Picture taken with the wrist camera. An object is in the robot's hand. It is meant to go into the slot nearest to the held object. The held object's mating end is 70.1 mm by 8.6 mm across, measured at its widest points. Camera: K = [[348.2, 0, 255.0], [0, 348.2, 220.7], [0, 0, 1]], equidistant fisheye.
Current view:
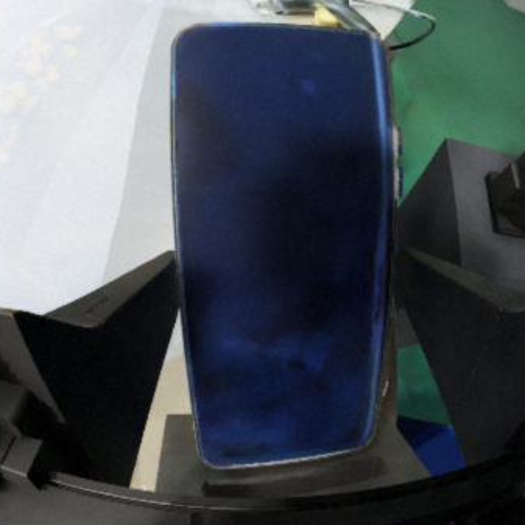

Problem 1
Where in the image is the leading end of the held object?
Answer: (288, 457)
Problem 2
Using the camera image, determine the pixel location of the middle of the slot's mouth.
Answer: (297, 482)
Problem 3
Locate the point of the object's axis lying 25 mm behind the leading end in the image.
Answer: (289, 412)
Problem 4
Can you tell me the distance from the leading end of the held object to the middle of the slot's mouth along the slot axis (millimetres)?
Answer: 5.4
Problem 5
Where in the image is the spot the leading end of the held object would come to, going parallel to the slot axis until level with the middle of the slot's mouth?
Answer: (288, 466)
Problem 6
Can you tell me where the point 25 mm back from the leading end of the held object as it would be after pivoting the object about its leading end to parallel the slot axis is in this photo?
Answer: (289, 412)
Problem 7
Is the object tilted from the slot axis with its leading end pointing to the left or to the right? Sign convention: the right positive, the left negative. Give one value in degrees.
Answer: -1
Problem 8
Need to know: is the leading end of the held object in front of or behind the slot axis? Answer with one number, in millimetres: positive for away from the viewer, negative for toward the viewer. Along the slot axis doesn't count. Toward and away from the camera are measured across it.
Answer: +9.5
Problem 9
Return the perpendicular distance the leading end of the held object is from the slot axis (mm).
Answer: 10.3
